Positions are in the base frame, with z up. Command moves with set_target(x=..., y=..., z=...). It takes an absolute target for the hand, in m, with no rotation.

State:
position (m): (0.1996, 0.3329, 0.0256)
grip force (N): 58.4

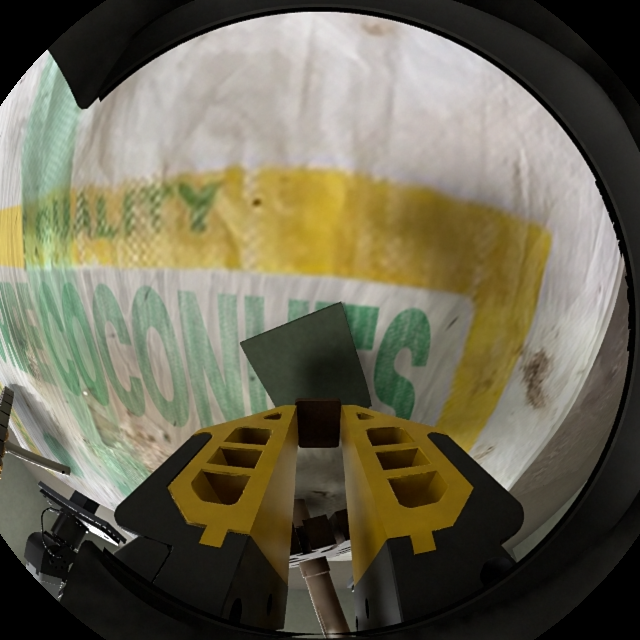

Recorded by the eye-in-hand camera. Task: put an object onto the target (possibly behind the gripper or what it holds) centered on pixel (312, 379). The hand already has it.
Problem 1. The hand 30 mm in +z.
set_target(x=0.1996, y=0.3329, z=0.0556)

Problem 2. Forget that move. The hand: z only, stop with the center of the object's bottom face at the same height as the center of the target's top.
set_target(x=0.1996, y=0.3329, z=-0.0004)
